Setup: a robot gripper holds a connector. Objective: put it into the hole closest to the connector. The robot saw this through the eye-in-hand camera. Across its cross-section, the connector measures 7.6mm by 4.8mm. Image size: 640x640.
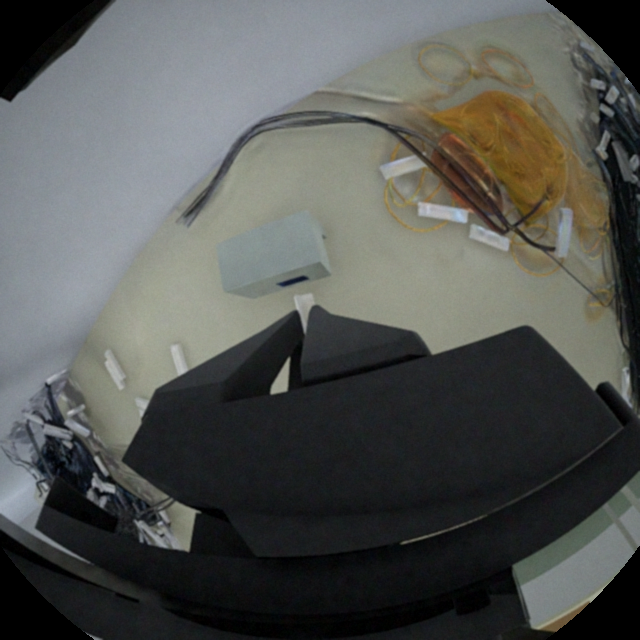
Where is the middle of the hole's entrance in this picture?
[293, 281]

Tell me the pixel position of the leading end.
[302, 294]

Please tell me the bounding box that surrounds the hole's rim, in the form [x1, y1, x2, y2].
[276, 275, 308, 286]

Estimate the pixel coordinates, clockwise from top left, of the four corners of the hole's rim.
[276, 283], [303, 275], [308, 279], [284, 286]

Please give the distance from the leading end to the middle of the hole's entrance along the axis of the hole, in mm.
7 mm

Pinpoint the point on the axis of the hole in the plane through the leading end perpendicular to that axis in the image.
[296, 296]

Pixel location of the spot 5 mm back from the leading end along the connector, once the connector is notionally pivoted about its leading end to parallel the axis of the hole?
[305, 305]

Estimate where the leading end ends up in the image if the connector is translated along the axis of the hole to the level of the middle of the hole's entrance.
[299, 279]

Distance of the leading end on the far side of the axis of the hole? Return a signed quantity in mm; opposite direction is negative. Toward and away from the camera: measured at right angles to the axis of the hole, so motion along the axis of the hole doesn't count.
-2

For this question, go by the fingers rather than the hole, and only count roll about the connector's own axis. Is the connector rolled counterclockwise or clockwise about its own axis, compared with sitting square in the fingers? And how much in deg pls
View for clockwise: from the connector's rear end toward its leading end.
Hard to tell from this view: somewhere between 37.0° clockwise and 9.0° clockwise. I'd look again from closer, or from another side.

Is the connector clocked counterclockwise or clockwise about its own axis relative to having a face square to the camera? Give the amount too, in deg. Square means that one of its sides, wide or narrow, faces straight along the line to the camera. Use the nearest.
Unclear from this view: probably between 16.0° clockwise and 12.0° counterclockwise. I'd look again from closer, or from another side.

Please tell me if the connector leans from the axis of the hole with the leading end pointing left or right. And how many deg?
Left, 0.1°

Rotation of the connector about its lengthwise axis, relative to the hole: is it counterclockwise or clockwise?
Clockwise
